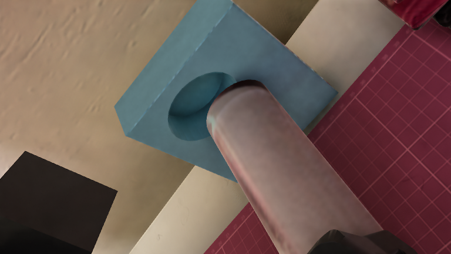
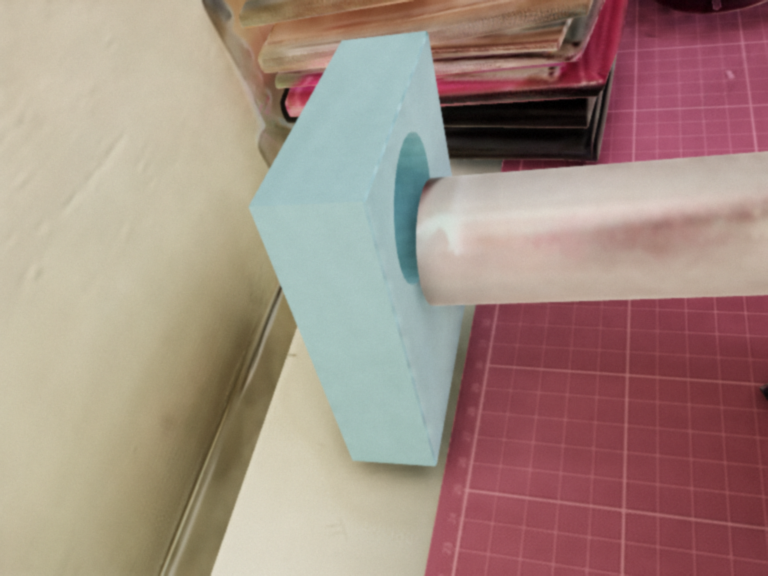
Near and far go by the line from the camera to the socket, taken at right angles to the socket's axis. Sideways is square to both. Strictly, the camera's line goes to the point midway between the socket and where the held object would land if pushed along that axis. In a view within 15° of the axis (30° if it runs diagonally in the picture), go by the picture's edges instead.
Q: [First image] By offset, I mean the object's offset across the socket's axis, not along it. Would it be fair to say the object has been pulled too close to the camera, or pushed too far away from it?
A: pushed
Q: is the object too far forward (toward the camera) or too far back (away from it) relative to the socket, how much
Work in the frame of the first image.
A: too far back, 16.2 mm
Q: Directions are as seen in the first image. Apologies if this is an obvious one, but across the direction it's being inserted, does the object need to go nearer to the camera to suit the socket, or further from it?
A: nearer
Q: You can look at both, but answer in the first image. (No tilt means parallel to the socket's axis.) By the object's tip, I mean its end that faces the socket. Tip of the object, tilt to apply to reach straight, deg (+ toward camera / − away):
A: 2.2°
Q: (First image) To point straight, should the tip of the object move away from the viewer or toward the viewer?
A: toward
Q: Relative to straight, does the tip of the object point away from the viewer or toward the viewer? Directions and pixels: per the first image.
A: away
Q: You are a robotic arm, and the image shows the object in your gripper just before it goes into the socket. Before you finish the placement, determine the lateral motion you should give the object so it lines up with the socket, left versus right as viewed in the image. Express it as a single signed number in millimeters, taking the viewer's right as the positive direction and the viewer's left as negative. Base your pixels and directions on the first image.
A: -15.1 mm
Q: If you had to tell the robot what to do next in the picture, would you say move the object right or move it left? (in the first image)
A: I'd say move it left.
